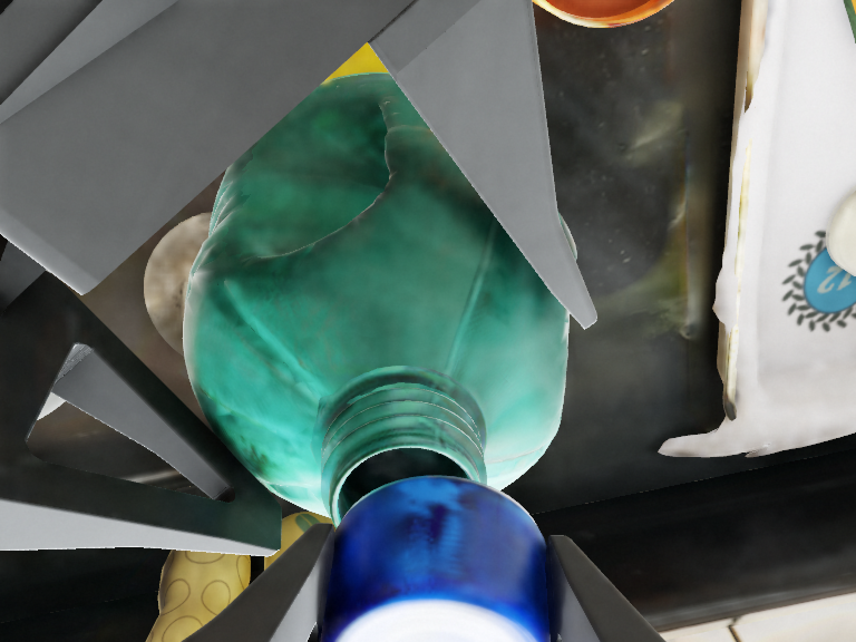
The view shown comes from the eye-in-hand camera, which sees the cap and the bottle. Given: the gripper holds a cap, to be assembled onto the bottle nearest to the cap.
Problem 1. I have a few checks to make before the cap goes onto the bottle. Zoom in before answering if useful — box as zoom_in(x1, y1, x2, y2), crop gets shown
zoom_in(250, 302, 590, 642)
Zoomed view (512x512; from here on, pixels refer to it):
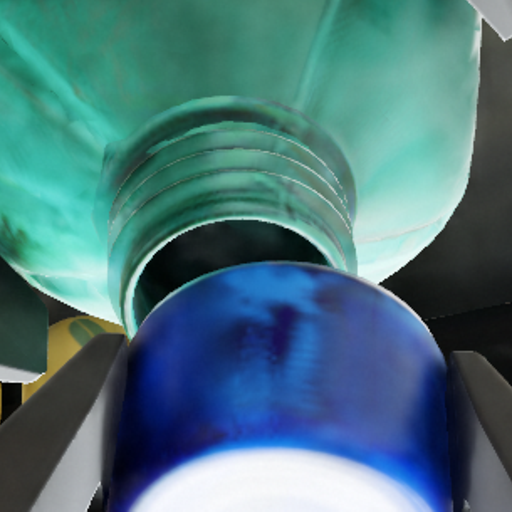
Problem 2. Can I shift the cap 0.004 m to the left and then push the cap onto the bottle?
No. Tilt the cap's tail end 8 degrees to the right and 3 degrees nearer to the camera, pivoting on its leading end. Then make that move, and slide it straight on.
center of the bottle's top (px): (236, 306)
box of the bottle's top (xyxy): [119, 210, 351, 393]
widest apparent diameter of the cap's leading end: 323 px
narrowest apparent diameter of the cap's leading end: 228 px
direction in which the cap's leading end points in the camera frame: [0.04, -0.50, 0.87]
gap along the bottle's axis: 0.012 m
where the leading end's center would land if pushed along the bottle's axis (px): (274, 305)
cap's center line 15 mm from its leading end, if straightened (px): (301, 496)
